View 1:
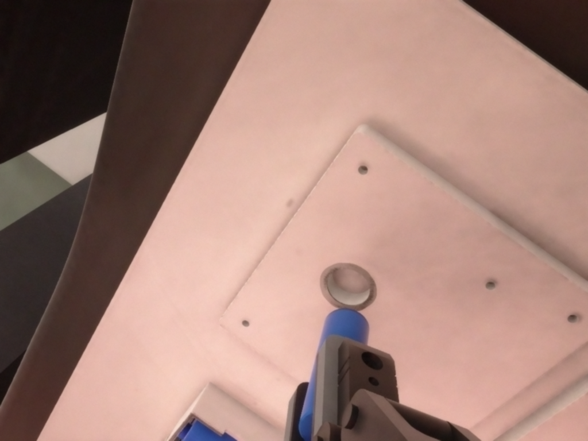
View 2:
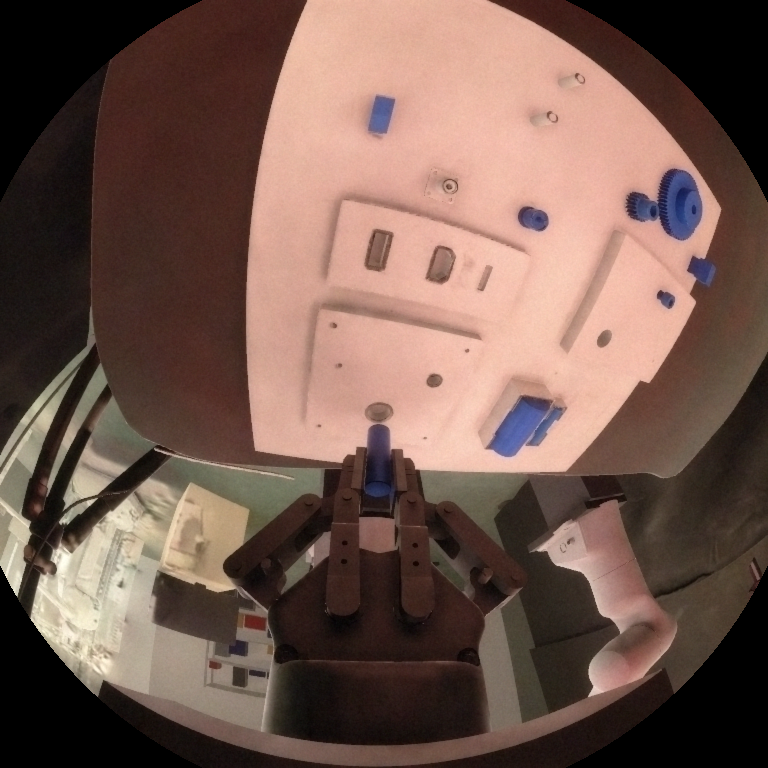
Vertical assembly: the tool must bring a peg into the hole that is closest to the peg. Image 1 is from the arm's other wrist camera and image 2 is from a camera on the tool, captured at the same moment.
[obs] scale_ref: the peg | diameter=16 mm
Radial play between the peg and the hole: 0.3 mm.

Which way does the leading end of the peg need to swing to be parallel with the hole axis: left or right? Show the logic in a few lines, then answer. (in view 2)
Leading end at x=378, y=432
30 mm back along its center line: x=378, y=464
If it were straight, that would be at x=381, y=467
The difference has a component of 3.3 px left
At about 1.6 px/mm, that's 3.3 / 1.6 = 2.1 mm
Its rear end leans asin(2.1 / 30) = 4° that way, so its leading end points right
Answer: left
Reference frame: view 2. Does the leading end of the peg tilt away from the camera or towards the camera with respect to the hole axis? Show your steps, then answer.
If it were straight, the peg would be seen about 48° from end-on
It's seen about 43° from end-on
Its rear end leans 48 - 43 = 5° towards the camera, so its leading end points away from the camera
Answer: away
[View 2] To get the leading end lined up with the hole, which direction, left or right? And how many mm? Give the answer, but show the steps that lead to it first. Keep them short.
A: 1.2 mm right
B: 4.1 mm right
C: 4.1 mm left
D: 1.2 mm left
Leading end at x=378, y=432, hole at x=379, y=412
Gap along the axis ≈ 23.7 mm
Pushed straight in, it lands at x=377, y=408
Its miss has a component of 1.6 px left
Scale that way ≈ 1.31 px/mm
Offset = 1.6 / 1.31 = 1.2 mm
Answer: A
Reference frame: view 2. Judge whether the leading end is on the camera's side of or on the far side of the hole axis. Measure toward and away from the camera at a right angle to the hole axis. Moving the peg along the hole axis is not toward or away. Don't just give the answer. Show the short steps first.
View 2: leading end at x=378, y=432, hole at x=379, y=412
View 1: leading end at x=346, y=326, hole at x=348, y=287
Let g be the gap along the axis, d the offset away from view 2's camera, and s the offset to the right in view 2
s ≈ -1.2 mm
In view 2 it looks 13.4 mm out along the axis: 0.7 g + 0.72 d = 13.4
In view 1 it looks 4.4 mm across the axis (right is positive): -1.0 d = 4.4
Solving: g = 23.7 mm, d = -4.4 mm
Answer: camera's side
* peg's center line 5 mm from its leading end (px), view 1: x=345, y=335
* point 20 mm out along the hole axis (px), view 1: x=336, y=318
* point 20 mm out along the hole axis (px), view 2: x=380, y=432
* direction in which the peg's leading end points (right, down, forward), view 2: [0.00, -0.55, 0.83]
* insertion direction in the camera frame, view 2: [-0.07, -0.62, 0.78]
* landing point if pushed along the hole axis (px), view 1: x=359, y=289
